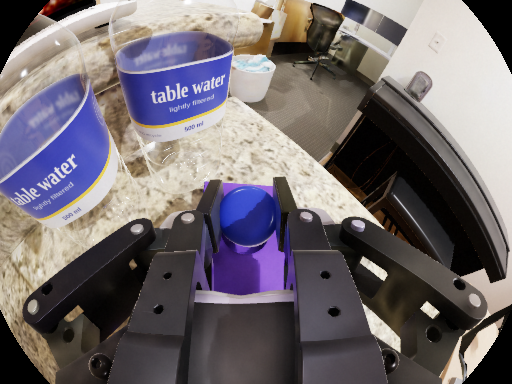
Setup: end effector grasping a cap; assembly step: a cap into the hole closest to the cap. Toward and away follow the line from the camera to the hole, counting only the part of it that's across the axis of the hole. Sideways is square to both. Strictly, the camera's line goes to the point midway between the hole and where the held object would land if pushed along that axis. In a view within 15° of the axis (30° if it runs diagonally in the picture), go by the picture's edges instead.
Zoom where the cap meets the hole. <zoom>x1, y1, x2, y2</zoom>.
<zoom>190, 170, 300, 280</zoom>
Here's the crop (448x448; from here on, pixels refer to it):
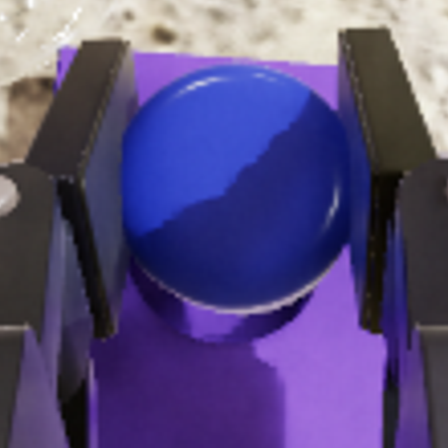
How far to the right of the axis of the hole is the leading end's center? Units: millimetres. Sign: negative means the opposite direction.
-0.4
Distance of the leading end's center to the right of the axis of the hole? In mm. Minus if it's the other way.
-0.4
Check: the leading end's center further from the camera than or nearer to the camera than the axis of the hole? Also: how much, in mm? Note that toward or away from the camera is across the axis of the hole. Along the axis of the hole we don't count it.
nearer, 0.3 mm
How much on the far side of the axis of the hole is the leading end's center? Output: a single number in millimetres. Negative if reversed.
-0.3
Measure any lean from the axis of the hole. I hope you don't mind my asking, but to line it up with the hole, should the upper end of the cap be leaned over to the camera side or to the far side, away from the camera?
Far side
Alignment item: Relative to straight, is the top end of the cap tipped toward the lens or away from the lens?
The top end is tipped 16° toward the lens.
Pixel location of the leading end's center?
(240, 203)
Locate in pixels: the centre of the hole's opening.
(225, 245)
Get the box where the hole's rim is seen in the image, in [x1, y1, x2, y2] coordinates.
[125, 154, 323, 343]
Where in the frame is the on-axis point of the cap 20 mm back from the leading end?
(233, 176)
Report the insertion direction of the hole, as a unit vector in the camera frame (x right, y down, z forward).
[-0.19, 0.49, 0.85]
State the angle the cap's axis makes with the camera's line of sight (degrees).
9°
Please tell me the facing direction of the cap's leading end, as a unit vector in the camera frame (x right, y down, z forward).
[0.01, 0.30, 0.96]
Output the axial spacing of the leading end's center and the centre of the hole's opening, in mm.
19.1 mm
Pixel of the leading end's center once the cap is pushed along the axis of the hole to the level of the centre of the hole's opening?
(222, 246)
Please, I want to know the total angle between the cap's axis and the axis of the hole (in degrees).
17°
